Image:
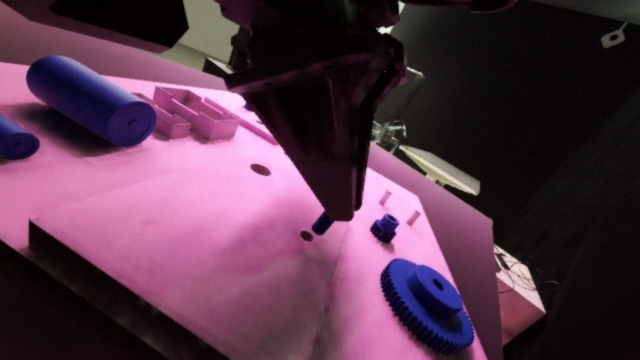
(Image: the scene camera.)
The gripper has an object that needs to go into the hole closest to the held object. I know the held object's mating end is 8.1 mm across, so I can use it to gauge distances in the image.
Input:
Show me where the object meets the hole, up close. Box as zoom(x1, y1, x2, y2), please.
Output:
zoom(260, 180, 360, 280)
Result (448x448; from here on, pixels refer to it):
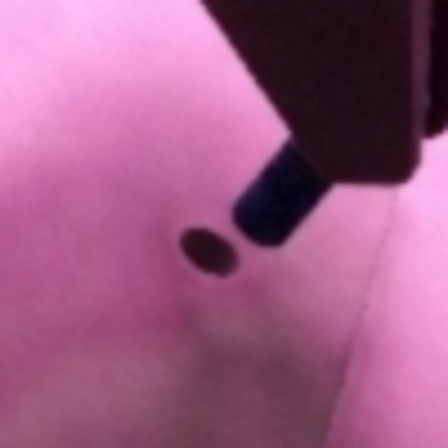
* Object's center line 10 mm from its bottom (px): (301, 173)
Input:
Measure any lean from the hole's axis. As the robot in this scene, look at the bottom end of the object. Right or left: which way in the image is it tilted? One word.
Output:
left
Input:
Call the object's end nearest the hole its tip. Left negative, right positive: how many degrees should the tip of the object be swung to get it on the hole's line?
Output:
7°
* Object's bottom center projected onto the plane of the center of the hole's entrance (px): (225, 277)
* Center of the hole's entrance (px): (210, 251)
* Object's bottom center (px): (257, 224)
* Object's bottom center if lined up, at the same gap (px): (241, 200)
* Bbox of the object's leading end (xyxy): [230, 199, 283, 250]
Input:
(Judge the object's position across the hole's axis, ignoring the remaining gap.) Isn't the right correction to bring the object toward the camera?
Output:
No
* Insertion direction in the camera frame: [-0.46, 0.81, 0.36]
